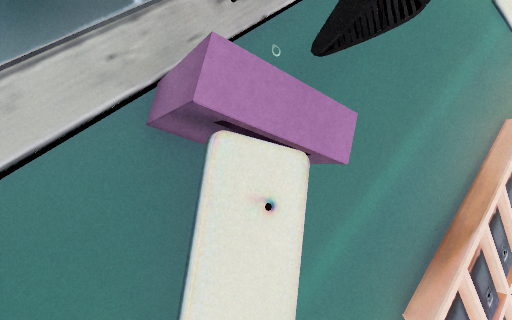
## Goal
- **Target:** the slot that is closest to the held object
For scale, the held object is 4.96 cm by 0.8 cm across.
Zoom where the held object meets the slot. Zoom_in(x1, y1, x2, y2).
zoom_in(100, 10, 410, 320)
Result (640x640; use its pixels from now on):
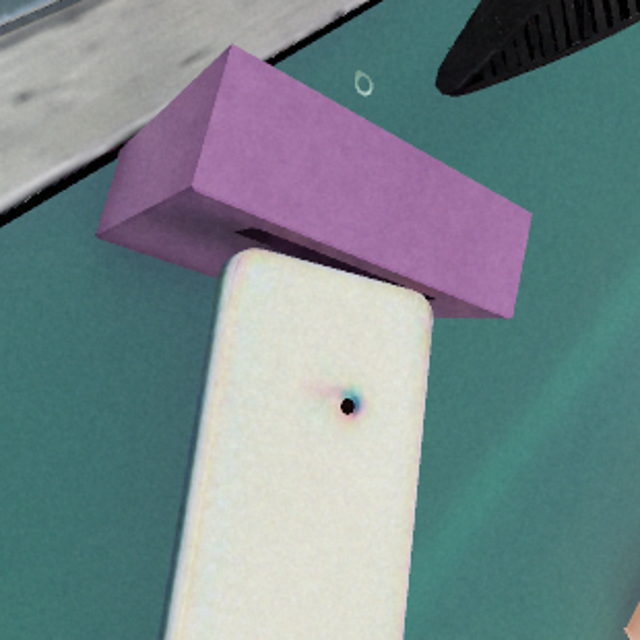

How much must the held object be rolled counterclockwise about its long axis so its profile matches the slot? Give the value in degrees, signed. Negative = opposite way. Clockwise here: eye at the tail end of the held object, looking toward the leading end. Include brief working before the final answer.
Across its leading end, its midline runs from (239, 246) to (420, 295)
Matched to the slot, that would run from (242, 244) to (415, 295)
So it's rolled about 4° counterclockwise
So: -4

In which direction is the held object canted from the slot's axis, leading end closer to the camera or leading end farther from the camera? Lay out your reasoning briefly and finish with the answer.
Leading end at (337, 272)
50 mm back along its center line: (306, 515)
If it were straight, that would be at (281, 508)
The difference has a component of 1.9 px closer to the camera
At about 0.99 px/mm, that's 1.9 / 0.99 = 1.9 mm
Its tail end leans asin(1.9 / 50) = 2° that way, so its leading end points farther from the camera
So: Farther

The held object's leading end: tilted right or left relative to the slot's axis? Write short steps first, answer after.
Leading end at (337, 272)
50 mm back along its center line: (306, 515)
If it were straight, that would be at (281, 508)
The difference has a component of 26.1 px right
At about 5.0 px/mm, that's 26.1 / 5.0 = 5.2 mm
Its tail end leans asin(5.2 / 50) = 6° that way, so its leading end points left
So: Left

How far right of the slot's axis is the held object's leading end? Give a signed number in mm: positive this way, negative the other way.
-1.1

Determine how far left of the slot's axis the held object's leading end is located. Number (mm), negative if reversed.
1.1

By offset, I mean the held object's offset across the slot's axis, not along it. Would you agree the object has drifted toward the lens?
Yes

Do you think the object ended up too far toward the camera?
Yes

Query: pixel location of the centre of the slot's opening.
(343, 268)

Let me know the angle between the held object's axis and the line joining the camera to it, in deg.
76 deg

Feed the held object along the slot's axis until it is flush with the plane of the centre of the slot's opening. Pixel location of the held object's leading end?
(340, 259)
